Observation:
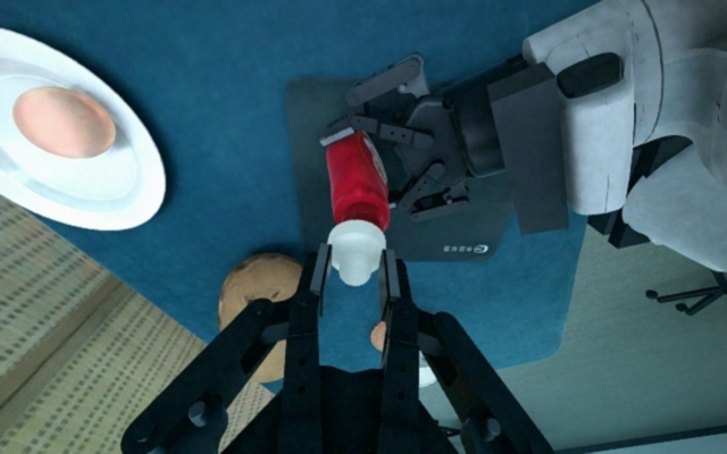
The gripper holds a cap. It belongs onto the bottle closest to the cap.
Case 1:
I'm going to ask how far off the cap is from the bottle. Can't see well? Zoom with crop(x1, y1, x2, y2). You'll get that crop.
crop(320, 190, 440, 310)
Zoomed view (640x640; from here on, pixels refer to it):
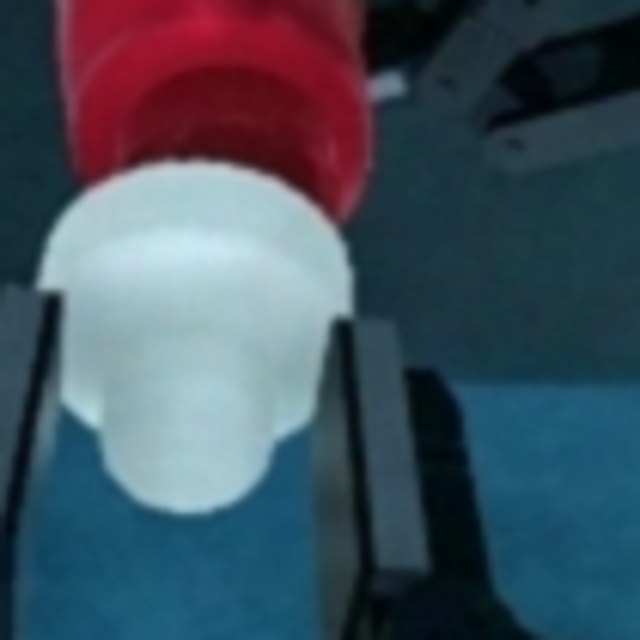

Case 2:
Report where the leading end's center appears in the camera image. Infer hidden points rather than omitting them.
[196, 280]

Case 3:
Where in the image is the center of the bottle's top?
[227, 207]

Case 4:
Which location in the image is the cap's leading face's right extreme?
[351, 278]

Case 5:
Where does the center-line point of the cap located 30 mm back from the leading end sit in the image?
[185, 463]

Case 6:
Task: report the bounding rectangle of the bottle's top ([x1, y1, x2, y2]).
[113, 111, 342, 294]

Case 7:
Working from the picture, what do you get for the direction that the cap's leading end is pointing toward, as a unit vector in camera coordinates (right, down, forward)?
[0.02, -0.63, 0.78]

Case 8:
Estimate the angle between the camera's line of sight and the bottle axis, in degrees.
36°

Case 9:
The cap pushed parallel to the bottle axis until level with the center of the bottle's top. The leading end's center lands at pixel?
[194, 225]

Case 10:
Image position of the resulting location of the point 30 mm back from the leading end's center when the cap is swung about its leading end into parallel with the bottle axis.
[204, 453]

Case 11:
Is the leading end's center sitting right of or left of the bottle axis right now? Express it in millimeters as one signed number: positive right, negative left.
-4.6

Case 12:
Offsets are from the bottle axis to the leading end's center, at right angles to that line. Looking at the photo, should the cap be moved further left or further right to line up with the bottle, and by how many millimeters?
Further right, 4.6 mm

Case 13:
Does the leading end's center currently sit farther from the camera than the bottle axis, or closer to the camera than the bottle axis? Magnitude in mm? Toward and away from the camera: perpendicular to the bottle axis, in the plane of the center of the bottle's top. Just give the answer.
farther, 2.6 mm

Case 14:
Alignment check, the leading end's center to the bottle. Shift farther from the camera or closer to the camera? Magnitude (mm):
closer, 2.6 mm
